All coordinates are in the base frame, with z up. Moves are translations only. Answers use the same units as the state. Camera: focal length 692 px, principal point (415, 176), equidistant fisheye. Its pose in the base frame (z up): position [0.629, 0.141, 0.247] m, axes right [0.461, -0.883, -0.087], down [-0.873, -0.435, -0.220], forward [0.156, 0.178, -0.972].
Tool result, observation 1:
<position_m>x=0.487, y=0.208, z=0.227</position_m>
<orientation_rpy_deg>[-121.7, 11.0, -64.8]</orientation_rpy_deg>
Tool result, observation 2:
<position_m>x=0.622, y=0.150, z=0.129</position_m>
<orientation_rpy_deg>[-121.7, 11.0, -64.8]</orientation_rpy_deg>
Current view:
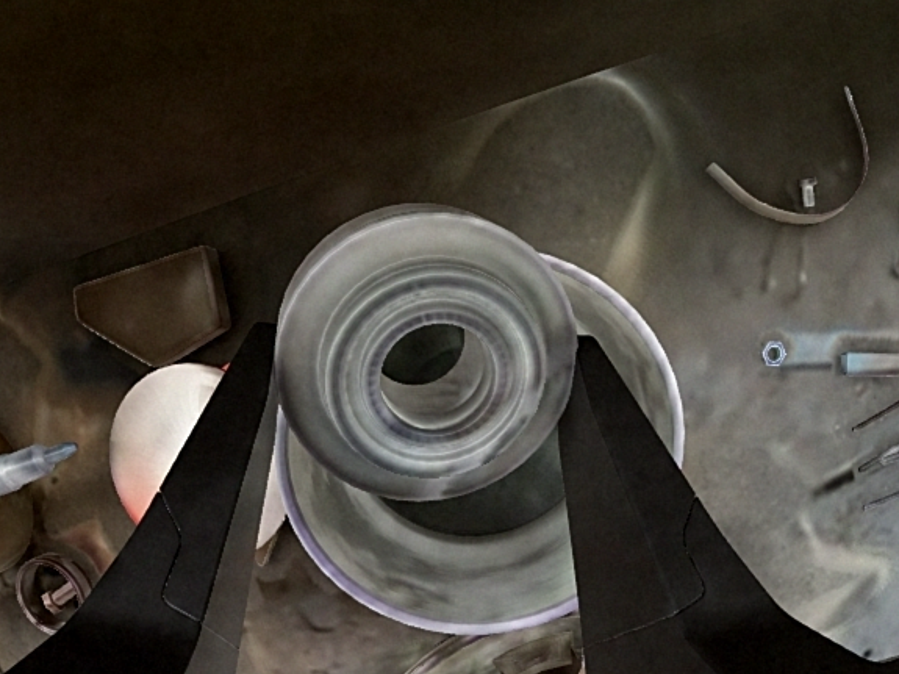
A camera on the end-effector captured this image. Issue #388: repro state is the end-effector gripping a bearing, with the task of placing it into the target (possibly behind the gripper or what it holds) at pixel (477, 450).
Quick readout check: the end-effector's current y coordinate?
0.150 m
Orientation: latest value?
[-121.7, 11.0, -64.8]
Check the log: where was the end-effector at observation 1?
x=0.487, y=0.208, z=0.227
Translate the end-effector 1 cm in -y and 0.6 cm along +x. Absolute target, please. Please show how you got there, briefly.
Now at x=0.622, y=0.150, z=0.129
Move by x=0.006, y=-0.010, z=0.000
x: 0.622 + 0.006 = 0.628
y: 0.150 - 0.010 = 0.140
z: 0.129 + 0.000 = 0.129
So: x=0.628, y=0.140, z=0.129
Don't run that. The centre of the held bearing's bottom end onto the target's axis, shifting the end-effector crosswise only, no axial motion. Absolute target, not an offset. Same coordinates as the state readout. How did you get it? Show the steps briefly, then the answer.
Now at x=0.622, y=0.150, z=0.129
Move by x=-0.016, y=-0.021, z=0.000
x: 0.622 - 0.016 = 0.606
y: 0.150 - 0.021 = 0.129
z: 0.129 + 0.000 = 0.129
So: x=0.606, y=0.129, z=0.129
